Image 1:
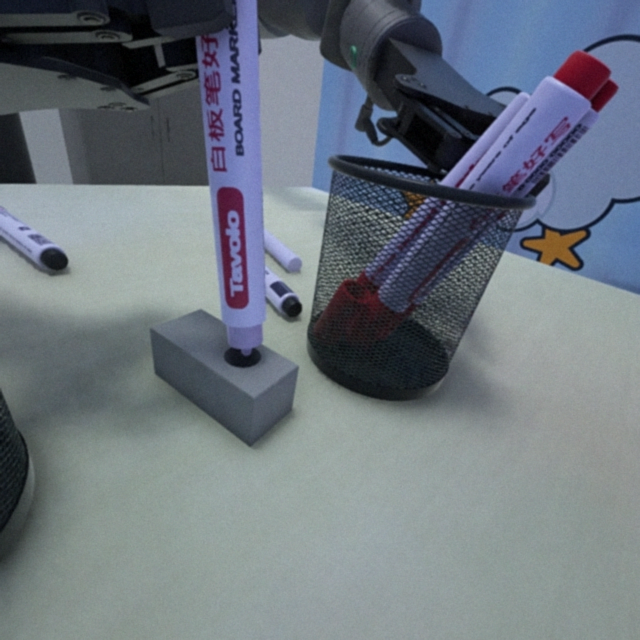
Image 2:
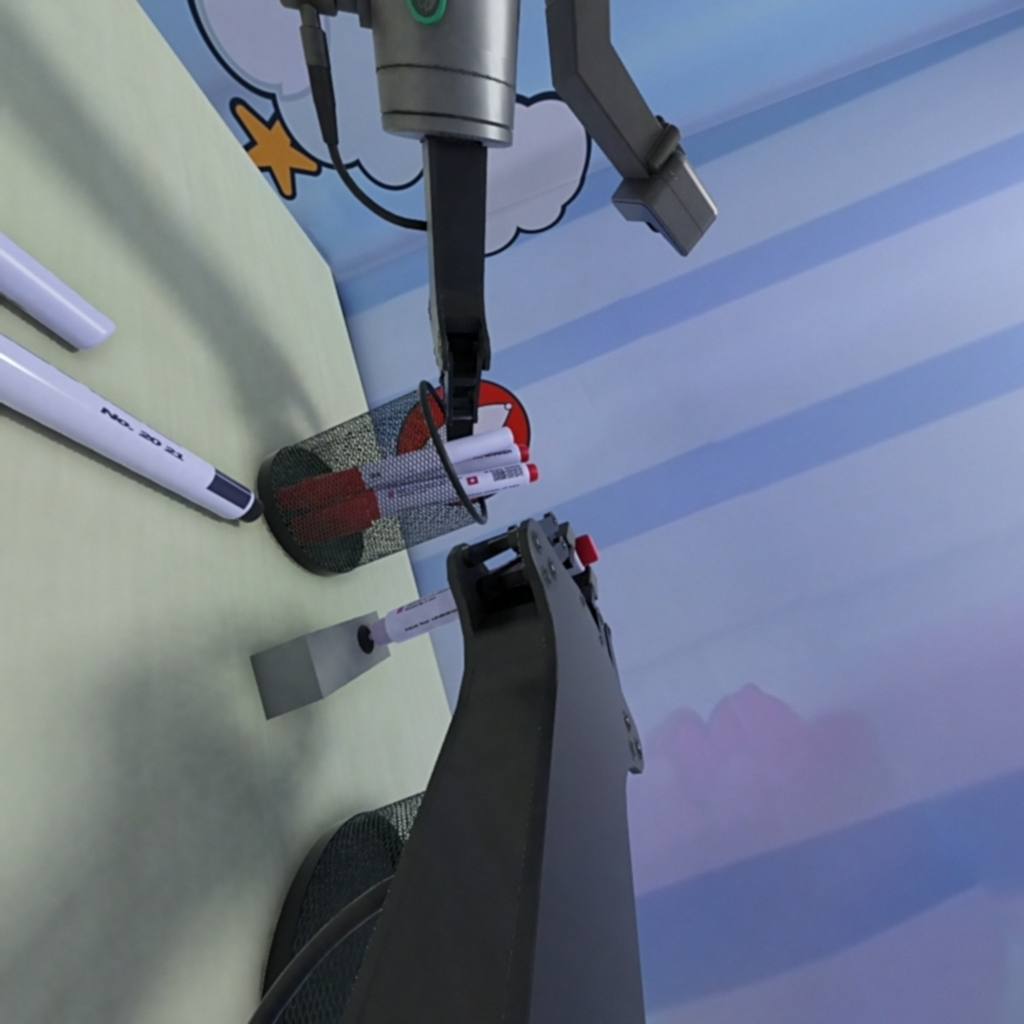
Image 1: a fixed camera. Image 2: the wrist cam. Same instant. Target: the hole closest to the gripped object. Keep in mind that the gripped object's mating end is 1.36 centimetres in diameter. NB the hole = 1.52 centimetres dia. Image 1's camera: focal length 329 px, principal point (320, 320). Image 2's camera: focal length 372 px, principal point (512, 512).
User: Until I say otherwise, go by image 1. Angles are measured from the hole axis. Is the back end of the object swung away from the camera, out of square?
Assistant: Yes

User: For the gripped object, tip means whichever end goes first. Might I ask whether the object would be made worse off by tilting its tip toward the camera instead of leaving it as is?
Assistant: Yes

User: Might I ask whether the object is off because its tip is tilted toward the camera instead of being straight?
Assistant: Yes

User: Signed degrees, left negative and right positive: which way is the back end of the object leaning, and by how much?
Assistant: -6°

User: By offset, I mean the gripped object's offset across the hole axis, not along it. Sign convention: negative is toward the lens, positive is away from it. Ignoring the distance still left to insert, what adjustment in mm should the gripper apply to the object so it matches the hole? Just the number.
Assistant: 1

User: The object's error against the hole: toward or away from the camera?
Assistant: Toward

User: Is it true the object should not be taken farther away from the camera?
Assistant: No

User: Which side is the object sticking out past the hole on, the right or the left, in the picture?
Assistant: right

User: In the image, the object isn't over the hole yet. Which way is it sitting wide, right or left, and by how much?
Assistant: Right, 2 mm

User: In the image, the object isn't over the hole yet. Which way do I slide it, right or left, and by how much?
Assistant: Left, 2 mm
